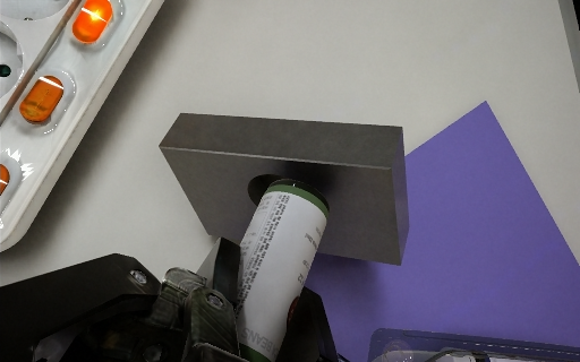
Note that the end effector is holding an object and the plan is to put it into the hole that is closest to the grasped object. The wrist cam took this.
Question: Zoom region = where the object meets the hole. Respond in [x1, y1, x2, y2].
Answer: [160, 70, 450, 360]
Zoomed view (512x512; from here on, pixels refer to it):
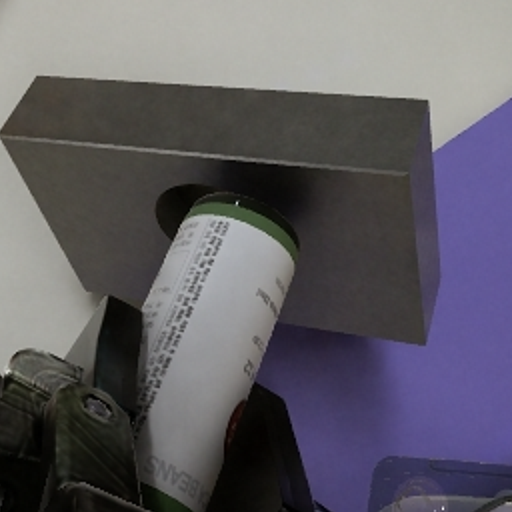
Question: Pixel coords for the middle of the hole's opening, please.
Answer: [216, 228]
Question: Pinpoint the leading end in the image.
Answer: [248, 223]
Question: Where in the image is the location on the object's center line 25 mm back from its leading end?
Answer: [202, 331]
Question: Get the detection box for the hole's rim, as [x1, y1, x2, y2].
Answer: [154, 184, 279, 269]
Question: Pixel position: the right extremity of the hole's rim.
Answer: [277, 253]
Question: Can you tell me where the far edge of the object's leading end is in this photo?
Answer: [237, 247]
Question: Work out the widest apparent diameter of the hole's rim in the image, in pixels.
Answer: 131
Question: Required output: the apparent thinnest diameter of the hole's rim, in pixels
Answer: 74
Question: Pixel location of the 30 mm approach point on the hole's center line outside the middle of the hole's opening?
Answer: [166, 346]
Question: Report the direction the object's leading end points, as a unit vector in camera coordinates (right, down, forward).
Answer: [0.35, -0.79, 0.51]
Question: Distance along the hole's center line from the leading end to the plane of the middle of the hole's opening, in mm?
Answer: 4.7 mm
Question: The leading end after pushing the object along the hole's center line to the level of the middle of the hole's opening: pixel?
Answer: [255, 205]
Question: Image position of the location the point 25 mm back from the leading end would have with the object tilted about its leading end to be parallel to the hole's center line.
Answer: [206, 327]
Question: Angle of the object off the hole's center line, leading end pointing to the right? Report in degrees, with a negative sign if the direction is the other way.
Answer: 1
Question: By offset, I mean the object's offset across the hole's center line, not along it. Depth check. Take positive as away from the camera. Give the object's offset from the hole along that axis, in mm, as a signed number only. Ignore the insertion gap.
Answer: -13.1
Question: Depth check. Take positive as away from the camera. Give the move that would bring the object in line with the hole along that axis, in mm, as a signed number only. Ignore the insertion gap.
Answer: +13.1
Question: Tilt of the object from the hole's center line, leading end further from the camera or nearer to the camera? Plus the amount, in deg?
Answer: 5 degrees nearer
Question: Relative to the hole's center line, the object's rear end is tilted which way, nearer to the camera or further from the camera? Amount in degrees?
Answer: 5 degrees further
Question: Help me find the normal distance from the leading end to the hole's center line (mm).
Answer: 14.2
